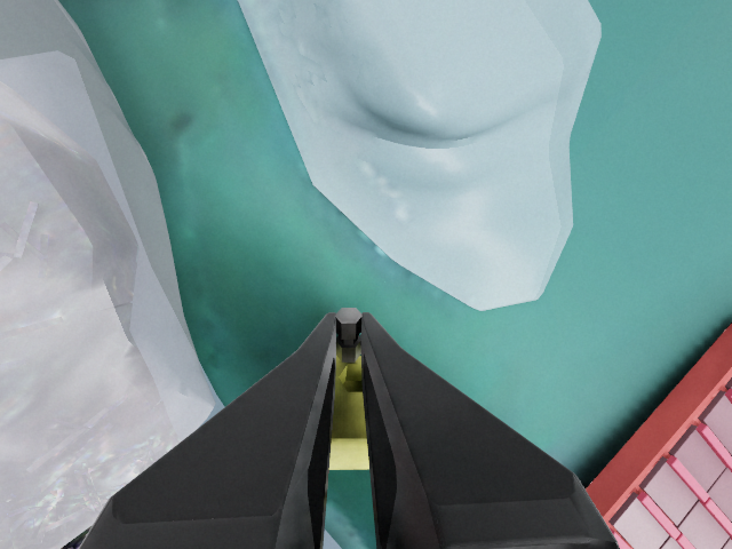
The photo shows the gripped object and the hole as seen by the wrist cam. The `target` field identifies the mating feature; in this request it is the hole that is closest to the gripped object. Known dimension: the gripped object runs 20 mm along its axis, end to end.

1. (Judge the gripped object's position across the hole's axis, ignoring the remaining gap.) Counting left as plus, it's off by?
4.1 mm

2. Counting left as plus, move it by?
-4.1 mm

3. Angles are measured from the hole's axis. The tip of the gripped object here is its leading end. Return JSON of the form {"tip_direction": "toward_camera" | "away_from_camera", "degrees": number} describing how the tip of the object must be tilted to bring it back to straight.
{"tip_direction": "away_from_camera", "degrees": 8}

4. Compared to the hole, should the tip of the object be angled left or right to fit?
Left.

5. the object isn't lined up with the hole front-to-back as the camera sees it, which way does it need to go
forward, toward the camera

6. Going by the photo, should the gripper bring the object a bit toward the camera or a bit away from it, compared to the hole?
A bit toward the camera, 6.0 mm.
